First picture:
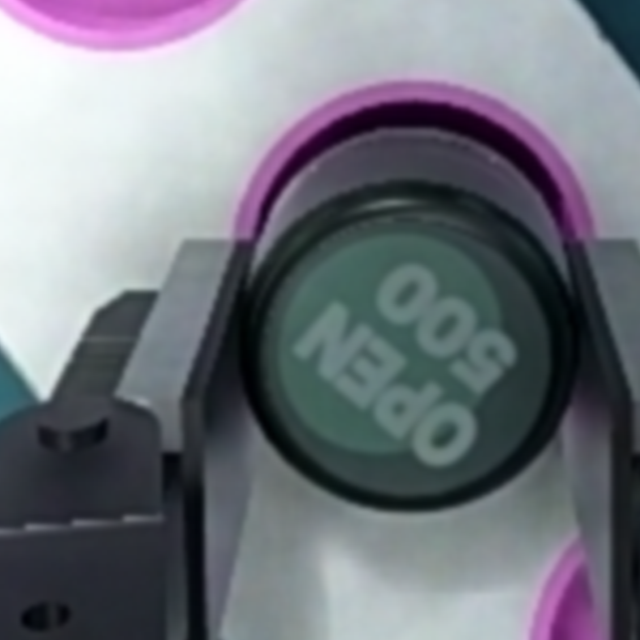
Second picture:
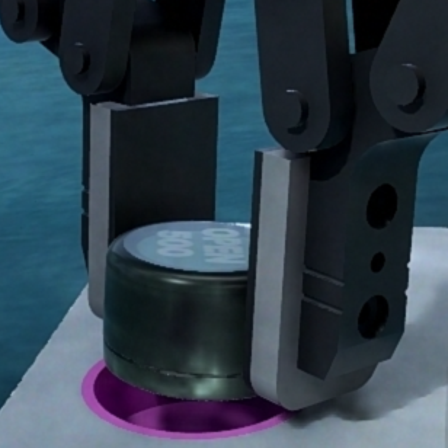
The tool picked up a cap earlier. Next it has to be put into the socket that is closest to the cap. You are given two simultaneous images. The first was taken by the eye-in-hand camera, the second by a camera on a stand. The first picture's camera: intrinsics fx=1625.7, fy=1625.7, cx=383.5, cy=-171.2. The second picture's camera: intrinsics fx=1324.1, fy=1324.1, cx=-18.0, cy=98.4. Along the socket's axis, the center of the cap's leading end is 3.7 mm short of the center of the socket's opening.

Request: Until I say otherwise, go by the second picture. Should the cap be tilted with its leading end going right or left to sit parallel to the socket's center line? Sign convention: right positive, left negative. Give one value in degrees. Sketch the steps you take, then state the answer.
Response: Leading end at [198, 361]
10 mm back along its center line: [200, 300]
If it were straight, that would be at [194, 301]
The difference has a component of 6.0 px right
At about 6.54 px/mm, that's 6.0 / 6.54 = 0.9 mm
Its back end leans asin(0.9 / 10) = 5° that way, so its leading end points left
=> 5

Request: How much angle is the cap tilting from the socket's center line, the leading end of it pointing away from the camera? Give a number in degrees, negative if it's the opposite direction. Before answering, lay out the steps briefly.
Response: If it were straight, the cap would be seen about 65° from end-on
It's seen about 67° from end-on
Its back end leans 67 - 65 = 2° farther from the camera, so its leading end points closer to the camera
=> -2

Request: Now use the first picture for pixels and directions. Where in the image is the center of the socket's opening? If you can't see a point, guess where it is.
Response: [414, 264]

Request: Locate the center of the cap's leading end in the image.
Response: [410, 276]

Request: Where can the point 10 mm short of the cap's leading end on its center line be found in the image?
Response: [409, 316]

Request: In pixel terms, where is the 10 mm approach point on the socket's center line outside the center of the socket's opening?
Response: [416, 293]

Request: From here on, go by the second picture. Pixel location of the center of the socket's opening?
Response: [196, 382]

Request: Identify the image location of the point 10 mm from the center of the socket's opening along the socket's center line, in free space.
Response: [193, 323]

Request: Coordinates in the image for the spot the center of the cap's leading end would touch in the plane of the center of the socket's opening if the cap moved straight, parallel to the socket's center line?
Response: [199, 383]

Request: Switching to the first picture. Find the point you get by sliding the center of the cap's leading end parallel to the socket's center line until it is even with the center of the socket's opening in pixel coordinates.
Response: [409, 266]

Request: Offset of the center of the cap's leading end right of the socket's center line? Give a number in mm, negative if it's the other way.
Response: -0.4
